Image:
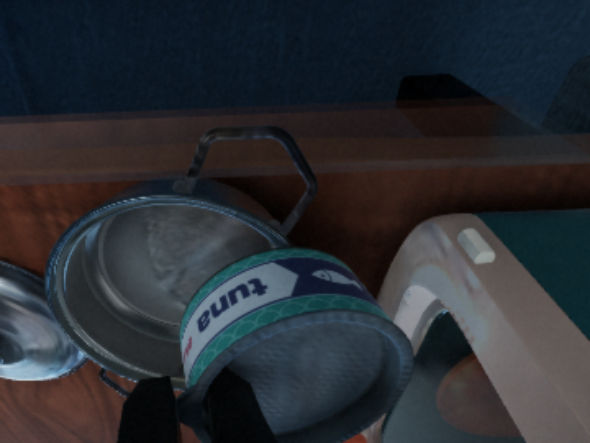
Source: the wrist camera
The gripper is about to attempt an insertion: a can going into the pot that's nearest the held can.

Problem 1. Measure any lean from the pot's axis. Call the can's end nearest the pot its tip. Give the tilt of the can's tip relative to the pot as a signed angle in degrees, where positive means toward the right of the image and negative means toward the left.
-13°
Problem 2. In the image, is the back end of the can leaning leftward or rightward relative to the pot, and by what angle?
Rightward, 13°
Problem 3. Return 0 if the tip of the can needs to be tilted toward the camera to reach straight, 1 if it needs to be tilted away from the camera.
0
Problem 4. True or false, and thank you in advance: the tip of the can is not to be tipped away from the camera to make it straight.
True
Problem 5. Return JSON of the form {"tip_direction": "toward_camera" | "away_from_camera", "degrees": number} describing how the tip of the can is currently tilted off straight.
{"tip_direction": "away_from_camera", "degrees": 5}
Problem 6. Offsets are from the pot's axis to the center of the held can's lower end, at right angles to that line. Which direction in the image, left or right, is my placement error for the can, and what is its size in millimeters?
Right, 33.2 mm
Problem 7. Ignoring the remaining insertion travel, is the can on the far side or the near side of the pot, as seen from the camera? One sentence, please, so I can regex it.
It is on the near side.
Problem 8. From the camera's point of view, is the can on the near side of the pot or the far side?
The near side.
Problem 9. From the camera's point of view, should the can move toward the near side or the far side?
Toward the far side.
